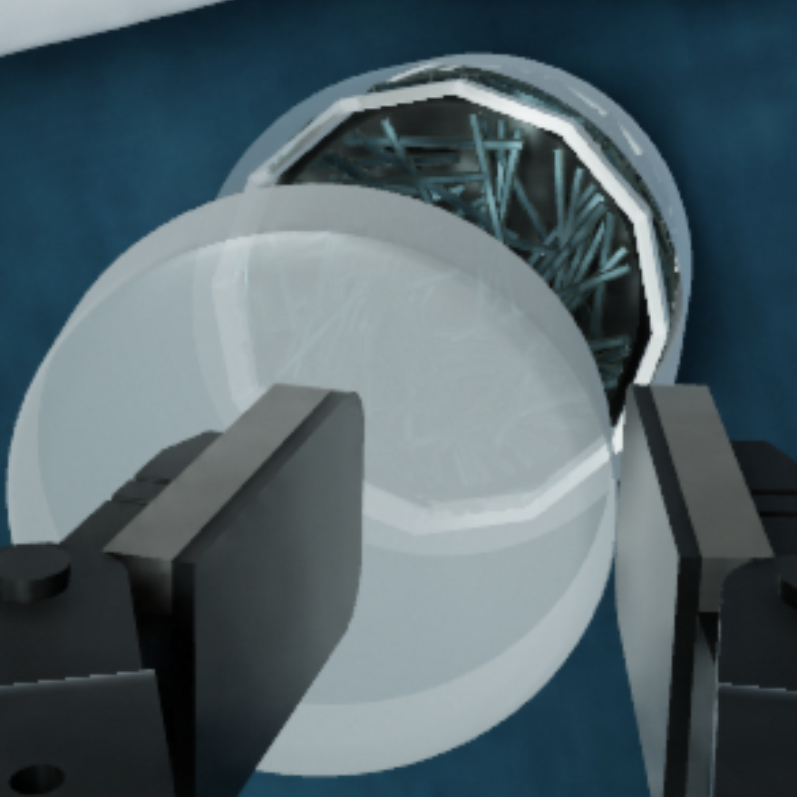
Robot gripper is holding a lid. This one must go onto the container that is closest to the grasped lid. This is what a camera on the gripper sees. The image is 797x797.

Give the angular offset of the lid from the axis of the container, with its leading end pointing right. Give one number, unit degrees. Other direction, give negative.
-7
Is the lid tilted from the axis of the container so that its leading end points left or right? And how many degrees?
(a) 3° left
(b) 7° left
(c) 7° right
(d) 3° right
b
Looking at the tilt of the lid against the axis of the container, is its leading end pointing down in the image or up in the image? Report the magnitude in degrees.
up, 12°
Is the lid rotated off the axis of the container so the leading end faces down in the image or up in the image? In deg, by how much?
up, 12°
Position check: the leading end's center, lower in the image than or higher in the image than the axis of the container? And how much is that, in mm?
lower, 10.7 mm
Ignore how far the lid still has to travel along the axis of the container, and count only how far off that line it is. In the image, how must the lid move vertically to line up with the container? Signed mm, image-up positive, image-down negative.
+10.7 mm
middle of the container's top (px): (436, 311)
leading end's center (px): (326, 456)
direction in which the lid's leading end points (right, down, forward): [-0.02, -0.30, 0.96]
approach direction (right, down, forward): [0.11, -0.09, 0.99]
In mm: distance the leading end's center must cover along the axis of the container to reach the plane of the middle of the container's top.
Can't tell exactly when looking along the axis: roughly 14 to 34 mm. A side view would settle it.
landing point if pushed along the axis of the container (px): (367, 410)
